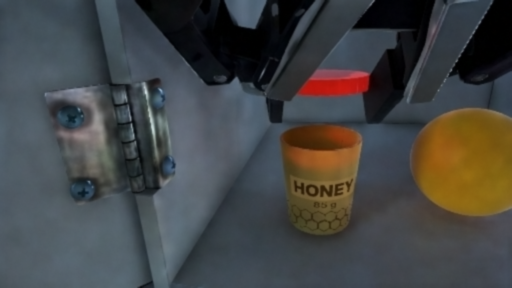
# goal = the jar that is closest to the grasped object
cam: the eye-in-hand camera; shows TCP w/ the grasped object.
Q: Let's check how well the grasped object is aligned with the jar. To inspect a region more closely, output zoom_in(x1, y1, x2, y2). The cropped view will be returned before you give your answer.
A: zoom_in(260, 70, 400, 210)
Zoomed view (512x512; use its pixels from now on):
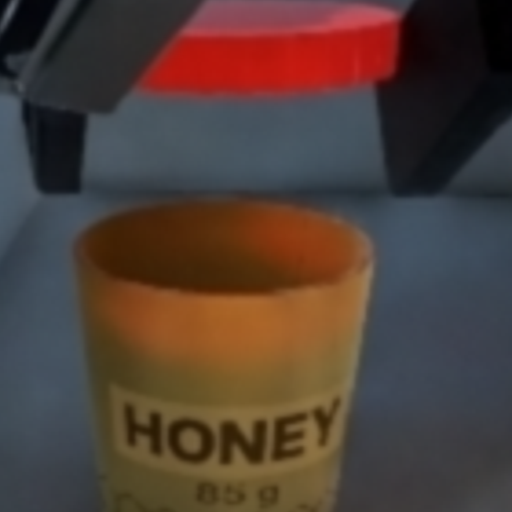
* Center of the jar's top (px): (219, 242)
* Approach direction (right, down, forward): [0.05, 0.94, 0.34]
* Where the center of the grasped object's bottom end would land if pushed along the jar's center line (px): (220, 226)
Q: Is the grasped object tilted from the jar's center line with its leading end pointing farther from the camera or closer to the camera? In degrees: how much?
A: Closer, 1.7°
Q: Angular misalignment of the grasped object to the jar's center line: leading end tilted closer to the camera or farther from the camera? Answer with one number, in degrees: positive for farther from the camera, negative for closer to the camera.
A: -1.7
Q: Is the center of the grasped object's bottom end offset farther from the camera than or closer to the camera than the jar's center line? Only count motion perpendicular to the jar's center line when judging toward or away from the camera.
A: Farther
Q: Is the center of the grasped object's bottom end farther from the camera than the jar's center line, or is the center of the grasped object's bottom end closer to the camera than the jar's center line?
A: Farther
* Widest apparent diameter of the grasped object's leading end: 341 px
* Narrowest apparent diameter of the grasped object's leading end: 52 px
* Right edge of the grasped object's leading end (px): (398, 66)
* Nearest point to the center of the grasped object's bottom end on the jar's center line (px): (223, 76)
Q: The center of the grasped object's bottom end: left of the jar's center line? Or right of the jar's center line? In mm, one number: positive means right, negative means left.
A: 0.0
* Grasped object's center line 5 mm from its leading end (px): (224, 33)
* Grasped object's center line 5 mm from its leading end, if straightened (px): (224, 33)
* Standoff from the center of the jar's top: 25.5 mm
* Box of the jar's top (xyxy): [72, 199, 376, 296]
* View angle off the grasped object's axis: 81.3°
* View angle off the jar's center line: 71.0°
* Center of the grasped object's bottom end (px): (223, 66)
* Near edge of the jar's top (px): (218, 297)
